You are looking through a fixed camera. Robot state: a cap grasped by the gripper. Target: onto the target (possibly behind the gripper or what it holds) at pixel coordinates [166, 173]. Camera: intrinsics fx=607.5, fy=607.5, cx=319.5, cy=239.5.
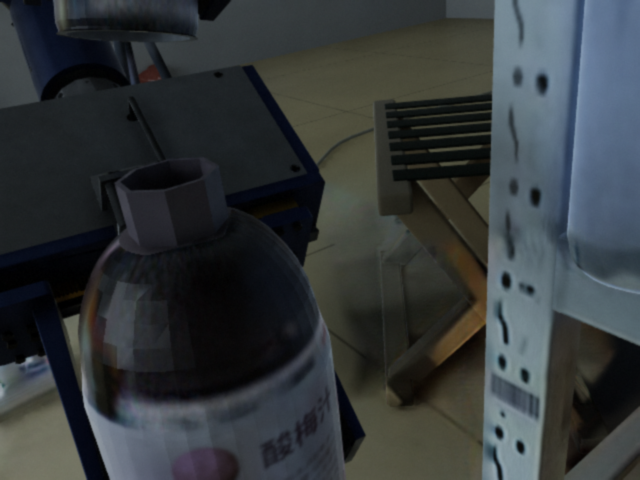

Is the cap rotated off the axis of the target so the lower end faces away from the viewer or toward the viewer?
toward

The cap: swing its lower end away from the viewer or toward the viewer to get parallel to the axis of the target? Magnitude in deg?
10° away

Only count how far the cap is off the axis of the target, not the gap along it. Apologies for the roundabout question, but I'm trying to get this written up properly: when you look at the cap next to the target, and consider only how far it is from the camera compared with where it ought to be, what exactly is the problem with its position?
It's too far from the camera

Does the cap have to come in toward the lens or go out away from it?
in
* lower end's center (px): (129, 36)
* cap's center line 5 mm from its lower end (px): (128, 14)
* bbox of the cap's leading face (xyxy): [56, 29, 198, 42]
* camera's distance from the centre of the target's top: 16.2 cm
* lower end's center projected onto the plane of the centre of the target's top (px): (160, 171)
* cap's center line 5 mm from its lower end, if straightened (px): (124, 14)
